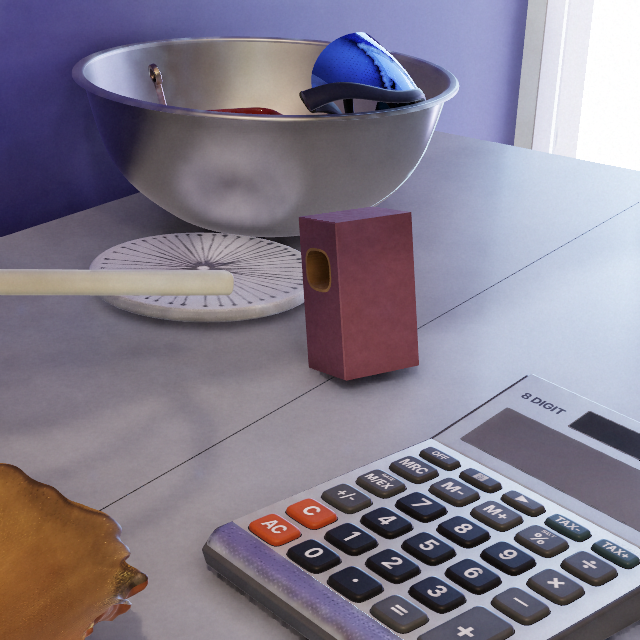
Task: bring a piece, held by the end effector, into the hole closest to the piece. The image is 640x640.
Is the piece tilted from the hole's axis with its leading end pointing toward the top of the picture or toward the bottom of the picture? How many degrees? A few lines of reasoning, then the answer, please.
Leading end at [228, 282]
50 mm back along its center line: [101, 286]
If it were straight, that would be at [101, 303]
The difference has a component of 16.4 px toward the top of the picture
At about 2.86 px/mm, that's 16.4 / 2.86 = 5.7 mm
Its back end leans asin(5.7 / 50) = 7° that way, so its leading end points toward the bottom of the picture
So: Down, 7°

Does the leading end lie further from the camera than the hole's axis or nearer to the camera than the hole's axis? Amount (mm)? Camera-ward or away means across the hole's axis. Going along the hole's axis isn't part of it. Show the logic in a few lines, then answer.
Leading end at [228, 282], hole at [318, 269]
Gap along the axis ≈ 41.8 mm
Pushed straight in, it lands at [326, 266]
Its miss has a component of 8.3 px nearer to the camera
Scale that way ≈ 1.28 px/mm
Offset = 8.3 / 1.28 = 6.5 mm
So: Nearer, 6.5 mm

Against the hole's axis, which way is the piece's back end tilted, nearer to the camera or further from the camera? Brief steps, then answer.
Leading end at [228, 282]
50 mm back along its center line: [101, 286]
If it were straight, that would be at [101, 303]
The difference has a component of 1.8 px nearer to the camera
At about 1.01 px/mm, that's 1.8 / 1.01 = 1.8 mm
Its back end leans asin(1.8 / 50) = 2° that way, so its leading end points further from the camera
So: Nearer
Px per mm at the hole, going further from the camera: 1.3
